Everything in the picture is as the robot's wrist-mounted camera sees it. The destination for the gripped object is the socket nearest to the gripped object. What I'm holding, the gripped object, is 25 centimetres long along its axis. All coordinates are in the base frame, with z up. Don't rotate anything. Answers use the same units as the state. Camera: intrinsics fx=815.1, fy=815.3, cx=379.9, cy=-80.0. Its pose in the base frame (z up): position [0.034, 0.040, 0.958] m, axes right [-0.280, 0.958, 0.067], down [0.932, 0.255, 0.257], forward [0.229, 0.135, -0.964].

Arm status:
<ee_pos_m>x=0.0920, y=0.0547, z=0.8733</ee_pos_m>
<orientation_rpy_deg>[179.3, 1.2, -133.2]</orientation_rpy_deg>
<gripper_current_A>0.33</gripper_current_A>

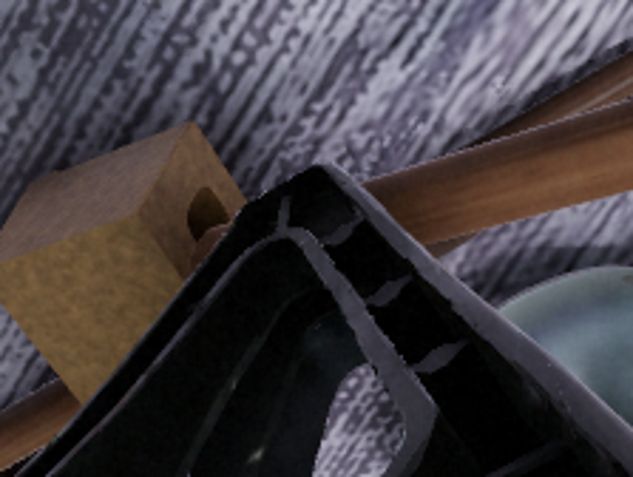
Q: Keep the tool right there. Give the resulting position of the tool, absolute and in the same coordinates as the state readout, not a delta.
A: x=0.0920, y=0.0547, z=0.8733
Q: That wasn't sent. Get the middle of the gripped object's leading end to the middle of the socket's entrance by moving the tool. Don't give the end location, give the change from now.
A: x=0.0007, y=-0.0011, z=-0.0092
